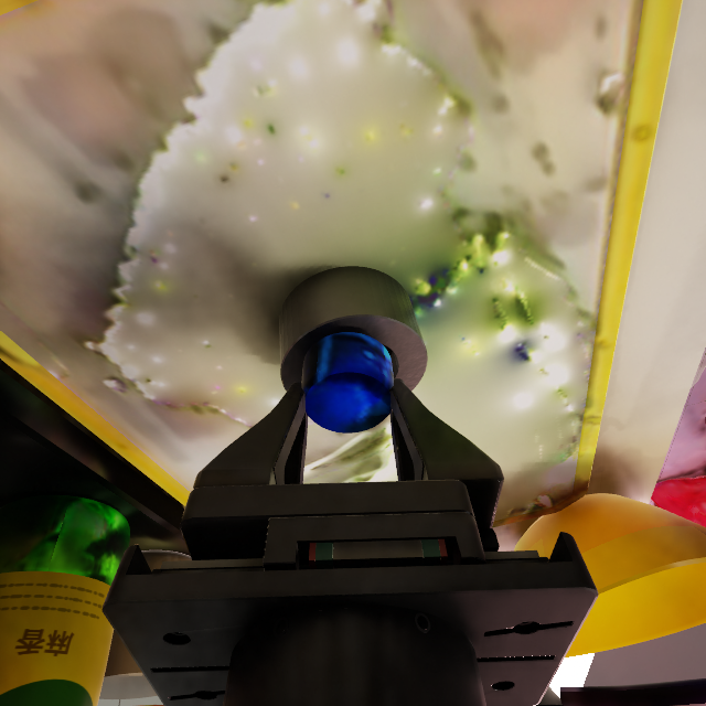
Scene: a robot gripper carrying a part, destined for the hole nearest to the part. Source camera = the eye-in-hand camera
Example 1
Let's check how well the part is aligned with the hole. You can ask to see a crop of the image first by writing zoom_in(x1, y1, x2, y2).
zoom_in(240, 230, 450, 440)
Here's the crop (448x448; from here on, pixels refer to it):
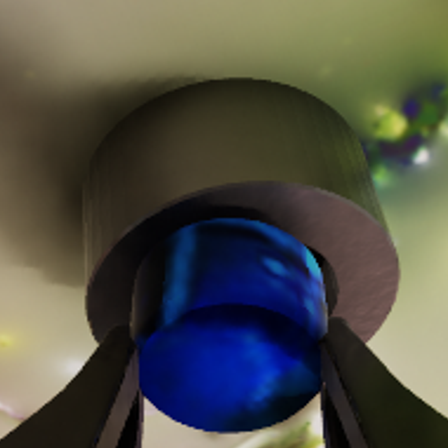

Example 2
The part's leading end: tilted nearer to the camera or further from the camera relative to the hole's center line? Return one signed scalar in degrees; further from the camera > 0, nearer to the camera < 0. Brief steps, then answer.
If it were straight, the part would be seen about 48° from end-on
It's seen about 41° from end-on
Its tail end leans 48 - 41 = 7° nearer to the camera, so its leading end points further from the camera
Answer: 7

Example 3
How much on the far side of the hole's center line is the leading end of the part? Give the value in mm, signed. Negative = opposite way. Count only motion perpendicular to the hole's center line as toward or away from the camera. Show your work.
Leading end at [229, 293], hole at [245, 302]
Gap along the axis ≈ 5.7 mm
Pushed straight in, it lands at [225, 272]
Its miss has a component of 33.0 px nearer to the camera
Scale that way ≈ 3.33 px/mm
Offset = 33.0 / 3.33 = 9.9 mm
Answer: -9.9

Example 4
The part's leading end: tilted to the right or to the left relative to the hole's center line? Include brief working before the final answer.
Leading end at [229, 293]
20 mm back along its center line: [230, 366]
If it were straight, that would be at [242, 372]
The difference has a component of 10.3 px to the left
At about 5.52 px/mm, that's 10.3 / 5.52 = 1.9 mm
Its tail end leans asin(1.9 / 20) = 5° that way, so its leading end points to the right
Answer: Right
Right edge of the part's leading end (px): [323, 283]
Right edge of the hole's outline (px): [338, 286]
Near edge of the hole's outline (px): [234, 236]
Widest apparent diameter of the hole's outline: 189 px
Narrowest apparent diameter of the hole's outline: 125 px
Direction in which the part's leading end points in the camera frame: [-0.02, -0.64, 0.77]
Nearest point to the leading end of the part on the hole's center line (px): [249, 323]
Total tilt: 8°
